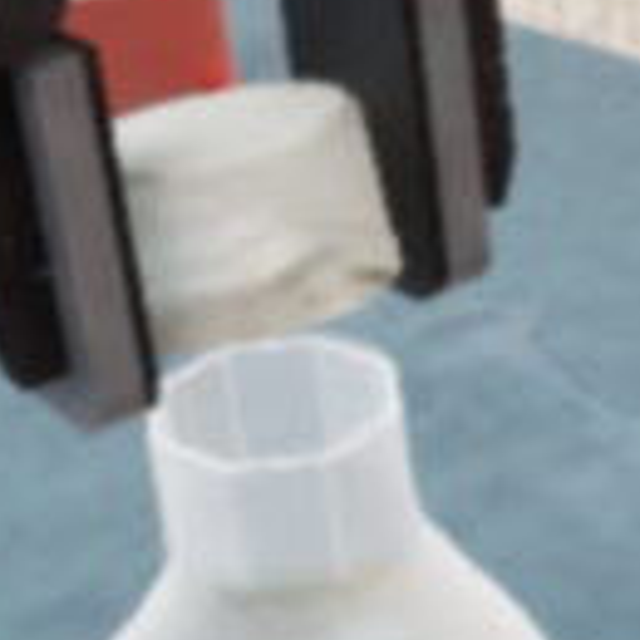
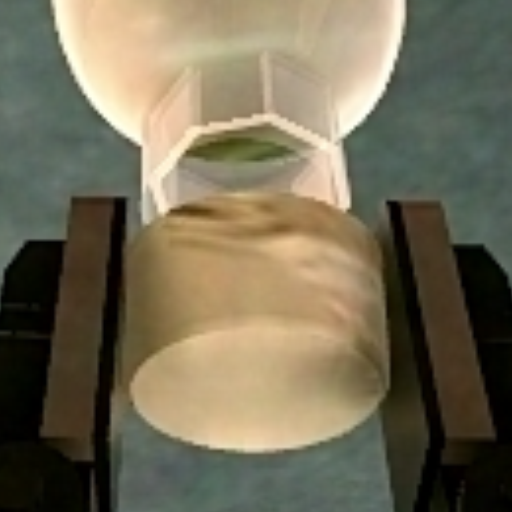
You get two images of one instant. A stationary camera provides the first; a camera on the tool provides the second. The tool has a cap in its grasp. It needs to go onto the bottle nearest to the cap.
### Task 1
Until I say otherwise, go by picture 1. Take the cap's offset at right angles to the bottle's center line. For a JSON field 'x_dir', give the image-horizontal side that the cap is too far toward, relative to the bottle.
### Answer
left

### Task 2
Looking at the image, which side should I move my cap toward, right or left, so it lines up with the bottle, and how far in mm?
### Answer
Right, 1.5 mm

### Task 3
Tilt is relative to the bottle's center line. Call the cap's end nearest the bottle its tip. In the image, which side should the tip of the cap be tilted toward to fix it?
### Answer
Left

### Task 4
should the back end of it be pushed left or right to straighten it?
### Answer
right

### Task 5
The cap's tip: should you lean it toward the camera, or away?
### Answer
away

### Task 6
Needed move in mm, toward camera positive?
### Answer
2.5 mm
